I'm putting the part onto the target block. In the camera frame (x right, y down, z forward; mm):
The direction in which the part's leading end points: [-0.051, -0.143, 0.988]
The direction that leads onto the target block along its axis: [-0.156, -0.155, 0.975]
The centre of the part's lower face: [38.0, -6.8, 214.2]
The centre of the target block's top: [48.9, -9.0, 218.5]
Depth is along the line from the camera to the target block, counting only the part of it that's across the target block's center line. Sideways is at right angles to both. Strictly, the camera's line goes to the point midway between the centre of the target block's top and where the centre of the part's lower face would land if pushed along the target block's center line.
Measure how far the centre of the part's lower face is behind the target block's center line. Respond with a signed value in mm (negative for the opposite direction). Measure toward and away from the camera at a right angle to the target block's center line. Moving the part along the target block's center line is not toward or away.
-10.4

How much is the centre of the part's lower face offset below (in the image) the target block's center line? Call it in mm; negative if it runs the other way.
+5.1

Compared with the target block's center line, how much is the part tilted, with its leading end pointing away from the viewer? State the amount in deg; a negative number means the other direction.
+6
